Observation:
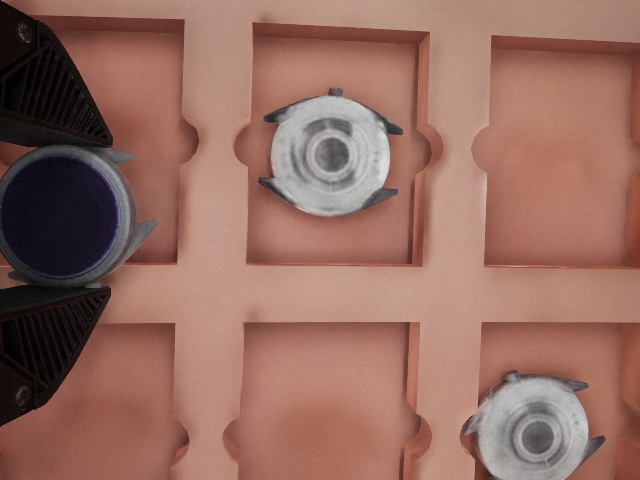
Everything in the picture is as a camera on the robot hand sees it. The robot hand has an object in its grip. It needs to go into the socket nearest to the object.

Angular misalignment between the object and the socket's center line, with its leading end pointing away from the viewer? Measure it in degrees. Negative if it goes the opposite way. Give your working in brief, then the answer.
If it were straight, the object would be seen about 17° from end-on
It's seen about 24° from end-on
Its rear end leans 24 - 17 = 7° away from the viewer, so its leading end points toward the viewer
Final answer: -7
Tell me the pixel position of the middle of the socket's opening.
[88, 142]
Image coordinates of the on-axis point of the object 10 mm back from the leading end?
[59, 216]
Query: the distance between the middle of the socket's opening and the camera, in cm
22.1 cm
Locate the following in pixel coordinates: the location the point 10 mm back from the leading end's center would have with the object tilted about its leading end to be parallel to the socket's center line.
[63, 216]
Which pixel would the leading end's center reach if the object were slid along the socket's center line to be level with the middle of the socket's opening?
[85, 216]
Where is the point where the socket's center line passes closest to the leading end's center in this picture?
[76, 137]
